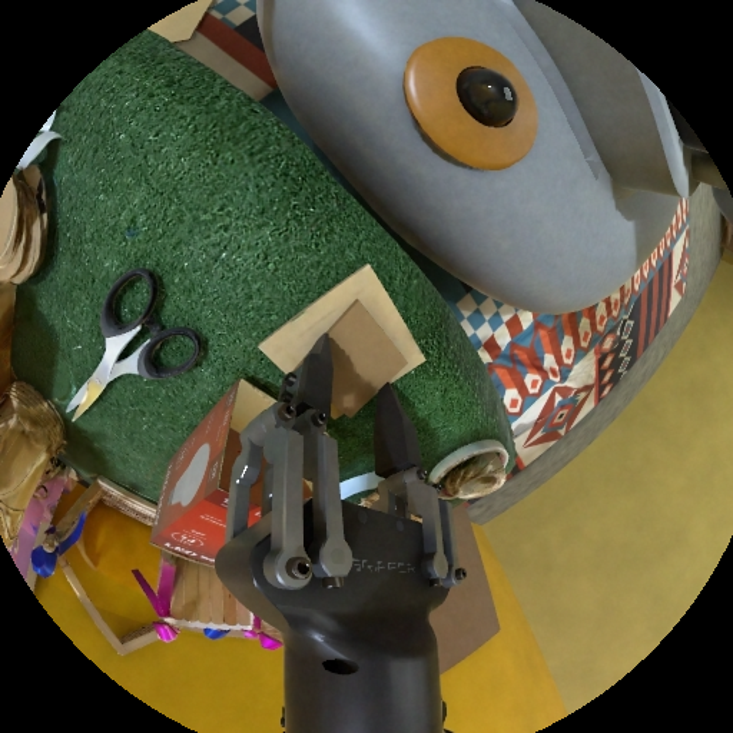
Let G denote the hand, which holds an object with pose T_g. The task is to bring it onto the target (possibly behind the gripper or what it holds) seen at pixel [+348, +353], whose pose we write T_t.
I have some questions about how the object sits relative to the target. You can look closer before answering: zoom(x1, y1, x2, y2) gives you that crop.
zoom(180, 180, 490, 490)
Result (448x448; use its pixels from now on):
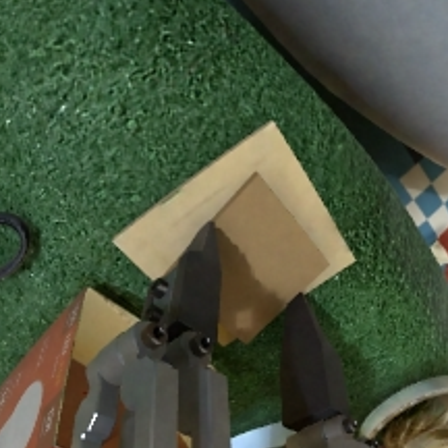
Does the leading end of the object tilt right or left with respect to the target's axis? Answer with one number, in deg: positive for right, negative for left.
-1
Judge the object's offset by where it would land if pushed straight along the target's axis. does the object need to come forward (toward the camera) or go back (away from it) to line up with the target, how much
forward, 5.8 mm
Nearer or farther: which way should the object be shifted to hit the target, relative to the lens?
Nearer
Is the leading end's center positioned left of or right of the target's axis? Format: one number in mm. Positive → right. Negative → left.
0.2
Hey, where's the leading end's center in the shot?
[249, 264]
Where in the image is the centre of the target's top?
[244, 250]
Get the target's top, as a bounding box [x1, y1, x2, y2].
[110, 121, 360, 347]
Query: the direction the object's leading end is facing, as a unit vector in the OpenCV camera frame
[-0.23, -0.51, 0.83]
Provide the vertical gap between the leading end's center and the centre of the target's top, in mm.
1.7
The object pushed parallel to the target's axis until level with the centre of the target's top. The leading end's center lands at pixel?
[248, 262]
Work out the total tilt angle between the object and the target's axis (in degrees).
2
